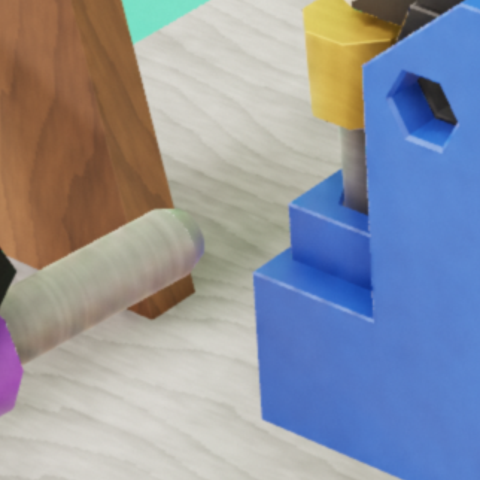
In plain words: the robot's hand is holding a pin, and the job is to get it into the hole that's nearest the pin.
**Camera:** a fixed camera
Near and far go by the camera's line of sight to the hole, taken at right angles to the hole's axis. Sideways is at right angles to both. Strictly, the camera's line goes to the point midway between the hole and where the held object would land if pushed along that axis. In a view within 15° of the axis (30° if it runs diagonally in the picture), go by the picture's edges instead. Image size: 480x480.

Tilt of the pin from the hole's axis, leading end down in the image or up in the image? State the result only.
Down

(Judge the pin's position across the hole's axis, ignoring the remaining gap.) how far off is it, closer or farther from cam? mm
farther, 2 mm

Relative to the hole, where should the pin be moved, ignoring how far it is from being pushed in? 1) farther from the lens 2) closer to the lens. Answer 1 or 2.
2

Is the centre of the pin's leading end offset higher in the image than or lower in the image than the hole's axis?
Higher

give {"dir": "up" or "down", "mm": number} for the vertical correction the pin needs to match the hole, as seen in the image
{"dir": "down", "mm": 3}

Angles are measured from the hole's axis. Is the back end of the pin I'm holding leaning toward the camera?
No.

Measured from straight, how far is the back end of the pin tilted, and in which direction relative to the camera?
2°, away from the camera
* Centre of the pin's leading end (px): (185, 234)
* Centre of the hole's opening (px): (422, 111)
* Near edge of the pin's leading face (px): (201, 223)
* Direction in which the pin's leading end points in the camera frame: [0.65, -0.35, 0.67]
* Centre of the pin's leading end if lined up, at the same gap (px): (209, 254)
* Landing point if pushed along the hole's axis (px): (399, 92)
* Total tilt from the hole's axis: 5°
